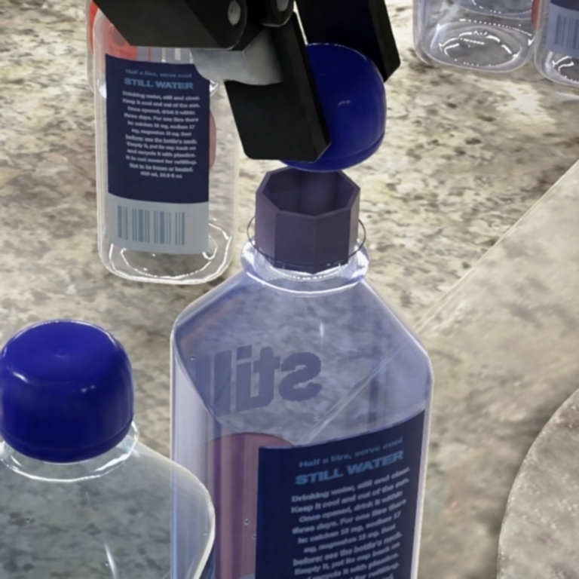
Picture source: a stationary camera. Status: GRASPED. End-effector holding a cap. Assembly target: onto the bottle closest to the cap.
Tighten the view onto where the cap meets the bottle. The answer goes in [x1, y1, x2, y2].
[180, 10, 410, 240]
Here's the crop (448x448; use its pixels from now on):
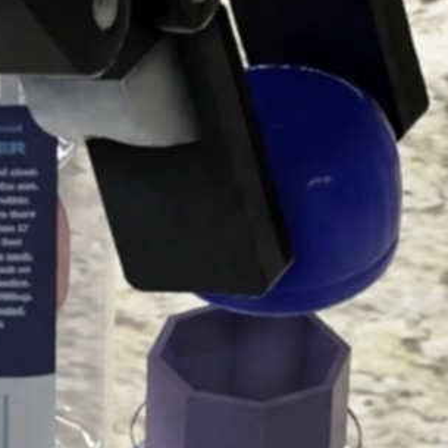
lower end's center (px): (277, 248)
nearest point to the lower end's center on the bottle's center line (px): (252, 274)

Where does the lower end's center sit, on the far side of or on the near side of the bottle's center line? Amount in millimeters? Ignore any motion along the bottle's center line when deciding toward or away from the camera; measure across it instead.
far side, 7 mm

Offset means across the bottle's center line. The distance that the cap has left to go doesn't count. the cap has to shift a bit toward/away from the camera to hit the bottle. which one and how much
toward, 7 mm
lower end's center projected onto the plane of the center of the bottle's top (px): (274, 325)

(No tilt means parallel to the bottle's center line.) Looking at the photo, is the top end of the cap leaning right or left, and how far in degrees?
Left, 3°

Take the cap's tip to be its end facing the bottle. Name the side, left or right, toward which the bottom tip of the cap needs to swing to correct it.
left

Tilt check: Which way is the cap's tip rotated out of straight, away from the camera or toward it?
The tip is rotated 5° away from the camera.
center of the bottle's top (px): (249, 351)
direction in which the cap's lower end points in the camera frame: [0.02, 0.76, 0.65]
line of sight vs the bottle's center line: 57°
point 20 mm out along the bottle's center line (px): (255, 219)
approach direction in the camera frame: [-0.03, 0.81, 0.58]
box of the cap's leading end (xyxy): [158, 179, 397, 320]
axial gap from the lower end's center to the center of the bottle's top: 12 mm
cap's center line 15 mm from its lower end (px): (276, 152)
